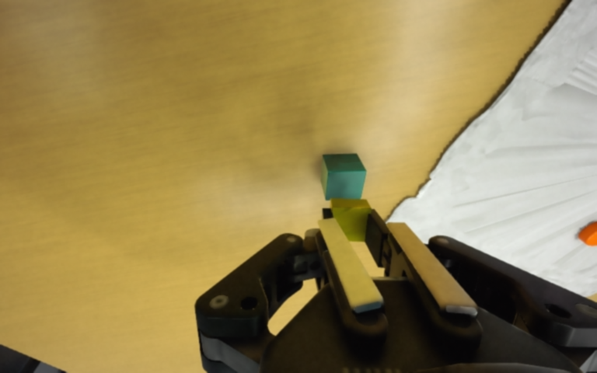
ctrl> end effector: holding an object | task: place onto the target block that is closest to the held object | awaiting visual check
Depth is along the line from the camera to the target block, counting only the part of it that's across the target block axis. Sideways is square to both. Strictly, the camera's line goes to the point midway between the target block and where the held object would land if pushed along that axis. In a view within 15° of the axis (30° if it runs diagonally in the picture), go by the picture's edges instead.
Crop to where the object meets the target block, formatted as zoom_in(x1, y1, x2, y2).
zoom_in(290, 150, 400, 260)
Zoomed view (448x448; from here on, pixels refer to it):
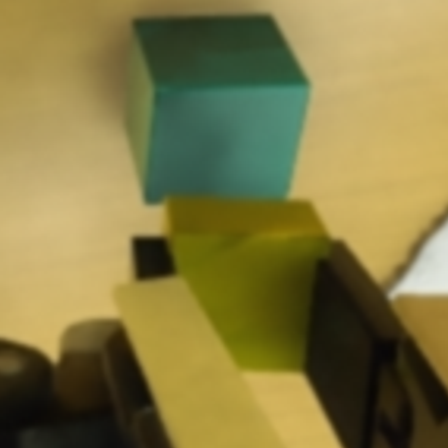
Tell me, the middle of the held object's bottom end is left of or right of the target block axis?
left
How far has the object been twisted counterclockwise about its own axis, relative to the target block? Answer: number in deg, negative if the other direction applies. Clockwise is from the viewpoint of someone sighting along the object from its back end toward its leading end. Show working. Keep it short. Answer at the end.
Across its leading end, its midline runs from (159,260) to (303,265)
Matched to the target block, that would run from (159,261) to (303,264)
So it's rolled about 1° clockwise
Final answer: -1
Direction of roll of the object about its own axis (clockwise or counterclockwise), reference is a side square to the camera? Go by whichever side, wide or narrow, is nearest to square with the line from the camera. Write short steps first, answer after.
Across its leading end, its midline runs from (159,260) to (303,265)
Square to the camera, that would run from (162,282) to (301,243)
So it's rolled about 20° clockwise
Final answer: clockwise
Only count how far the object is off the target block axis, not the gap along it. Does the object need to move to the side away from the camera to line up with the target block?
No
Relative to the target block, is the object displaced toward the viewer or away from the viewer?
Away from the viewer
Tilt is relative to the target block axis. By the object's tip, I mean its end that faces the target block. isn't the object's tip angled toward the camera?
no
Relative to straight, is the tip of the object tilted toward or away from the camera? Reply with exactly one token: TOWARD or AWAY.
AWAY
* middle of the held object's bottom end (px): (231,263)
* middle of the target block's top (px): (225,147)
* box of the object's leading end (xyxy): [154, 194, 312, 329]
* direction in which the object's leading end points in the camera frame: [0.04, -0.36, 0.93]
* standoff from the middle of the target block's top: 20.6 mm
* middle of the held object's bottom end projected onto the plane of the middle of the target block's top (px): (206,190)
